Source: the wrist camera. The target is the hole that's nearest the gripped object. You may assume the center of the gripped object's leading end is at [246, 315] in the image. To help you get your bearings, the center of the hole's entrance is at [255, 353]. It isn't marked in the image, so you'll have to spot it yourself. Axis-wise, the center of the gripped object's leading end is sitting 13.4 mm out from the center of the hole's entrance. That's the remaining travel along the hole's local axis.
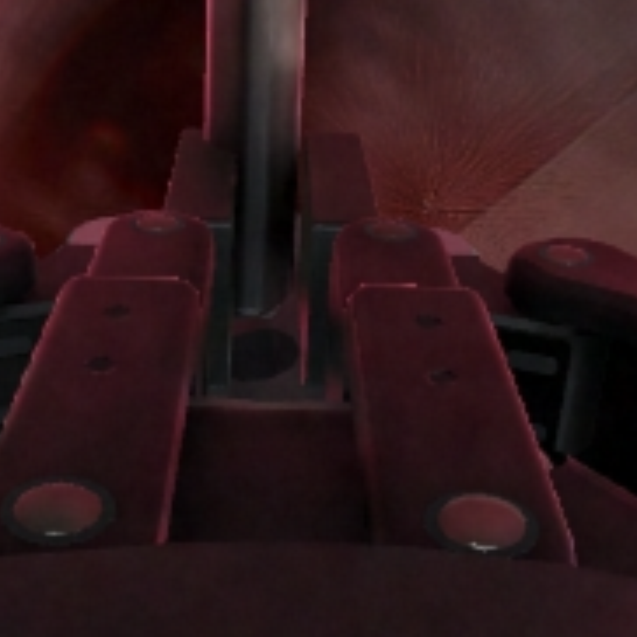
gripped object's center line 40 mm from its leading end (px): [255, 47]
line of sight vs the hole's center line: 53 deg
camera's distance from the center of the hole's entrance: 17.9 cm
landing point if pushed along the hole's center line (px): [256, 385]
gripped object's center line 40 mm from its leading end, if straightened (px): [212, 64]
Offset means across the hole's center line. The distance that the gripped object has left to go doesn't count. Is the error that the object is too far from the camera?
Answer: No
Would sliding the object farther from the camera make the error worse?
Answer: No
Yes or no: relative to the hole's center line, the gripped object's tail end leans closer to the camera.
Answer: no
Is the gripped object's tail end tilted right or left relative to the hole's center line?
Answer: right
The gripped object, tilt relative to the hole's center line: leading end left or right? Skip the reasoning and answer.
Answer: left
